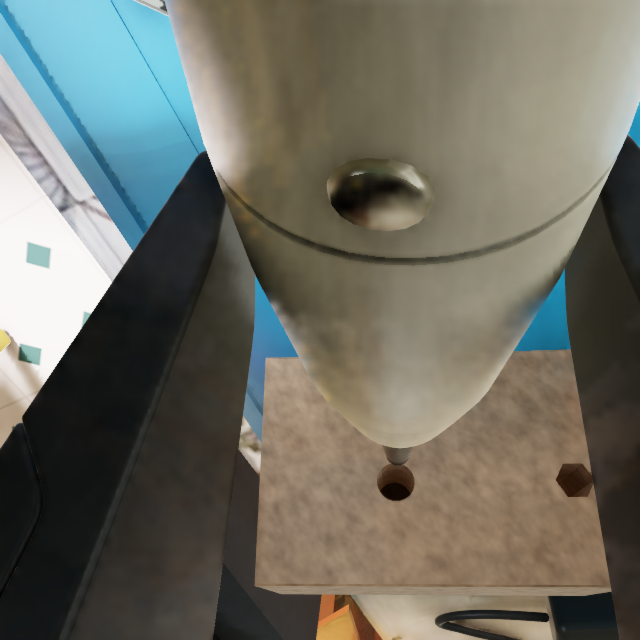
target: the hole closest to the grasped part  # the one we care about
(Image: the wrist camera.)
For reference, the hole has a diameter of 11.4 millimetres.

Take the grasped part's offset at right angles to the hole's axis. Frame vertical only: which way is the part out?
Toward the top
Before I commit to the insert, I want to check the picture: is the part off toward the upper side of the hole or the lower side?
It's off toward the upper side in the picture.
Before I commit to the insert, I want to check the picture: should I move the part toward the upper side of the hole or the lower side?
Move it toward the lower side in the picture.
